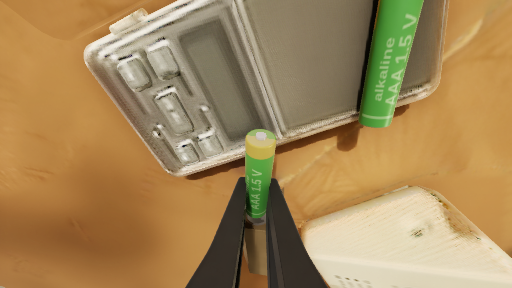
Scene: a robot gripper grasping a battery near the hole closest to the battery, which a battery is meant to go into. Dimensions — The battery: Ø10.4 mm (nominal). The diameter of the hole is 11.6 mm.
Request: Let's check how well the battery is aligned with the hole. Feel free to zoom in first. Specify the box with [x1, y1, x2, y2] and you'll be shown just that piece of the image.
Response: [200, 110, 340, 250]
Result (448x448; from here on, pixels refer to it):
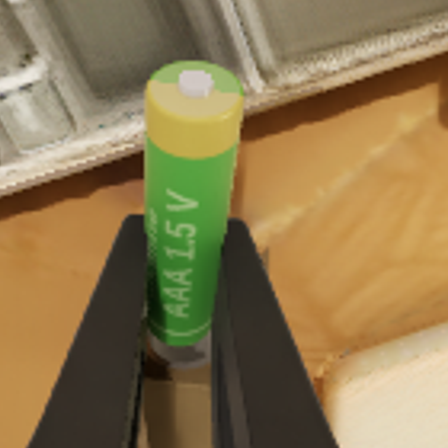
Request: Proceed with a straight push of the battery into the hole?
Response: Not yet. Tilt the battery's back end 5 deg left and 11 deg farther from the camera, pivoting on its leading end. Move the battery 0.6 mm right and 3.5 mm farther from the camera. Then slide it straight in.
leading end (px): (179, 315)
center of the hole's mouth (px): (184, 331)
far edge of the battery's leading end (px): (177, 285)
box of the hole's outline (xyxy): [148, 303, 221, 363]
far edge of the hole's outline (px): (182, 304)
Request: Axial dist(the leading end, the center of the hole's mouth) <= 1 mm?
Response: no
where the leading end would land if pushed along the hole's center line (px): (182, 350)
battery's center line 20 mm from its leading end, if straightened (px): (169, 210)
